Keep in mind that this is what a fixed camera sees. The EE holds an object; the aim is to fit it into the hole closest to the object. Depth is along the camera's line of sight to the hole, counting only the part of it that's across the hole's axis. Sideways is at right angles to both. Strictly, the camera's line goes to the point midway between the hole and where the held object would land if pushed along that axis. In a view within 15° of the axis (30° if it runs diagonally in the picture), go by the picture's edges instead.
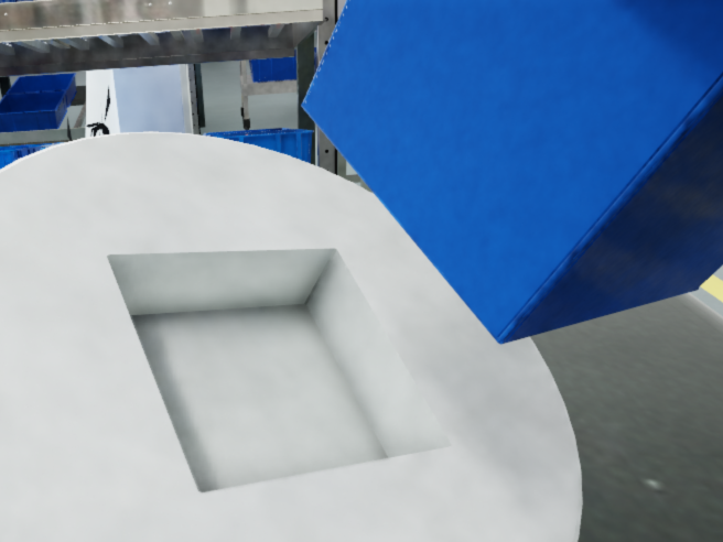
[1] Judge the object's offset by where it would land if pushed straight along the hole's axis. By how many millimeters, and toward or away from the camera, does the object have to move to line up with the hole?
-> 14.9 mm toward the camera.
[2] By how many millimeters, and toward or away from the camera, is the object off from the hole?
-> 14.9 mm away from the camera.
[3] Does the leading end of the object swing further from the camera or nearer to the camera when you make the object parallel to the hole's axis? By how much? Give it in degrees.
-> 1 degree further
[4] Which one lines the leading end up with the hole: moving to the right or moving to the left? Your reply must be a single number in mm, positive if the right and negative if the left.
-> -16.1
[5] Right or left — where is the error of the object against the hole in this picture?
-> Right
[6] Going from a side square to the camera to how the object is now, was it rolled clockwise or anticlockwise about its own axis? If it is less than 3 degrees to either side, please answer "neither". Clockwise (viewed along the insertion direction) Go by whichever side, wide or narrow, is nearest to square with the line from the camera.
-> Clockwise
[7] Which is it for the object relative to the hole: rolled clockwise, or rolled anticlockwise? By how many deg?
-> 8 degrees anticlockwise
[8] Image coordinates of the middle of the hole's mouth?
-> (279, 350)
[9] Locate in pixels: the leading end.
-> (503, 200)
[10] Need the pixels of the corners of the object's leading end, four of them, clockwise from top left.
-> (298, 105), (506, 101), (697, 291), (498, 346)
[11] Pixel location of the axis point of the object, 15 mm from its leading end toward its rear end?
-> (572, 104)
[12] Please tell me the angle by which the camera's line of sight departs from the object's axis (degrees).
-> 64
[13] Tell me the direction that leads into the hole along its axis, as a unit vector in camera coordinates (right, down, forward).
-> [-0.31, 0.57, 0.76]
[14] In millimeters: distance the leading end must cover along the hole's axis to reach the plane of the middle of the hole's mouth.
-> 32.9 mm
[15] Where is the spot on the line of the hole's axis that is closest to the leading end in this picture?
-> (369, 185)
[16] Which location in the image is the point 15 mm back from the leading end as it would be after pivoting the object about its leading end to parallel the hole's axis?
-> (572, 105)
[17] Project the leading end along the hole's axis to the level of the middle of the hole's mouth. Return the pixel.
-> (393, 351)
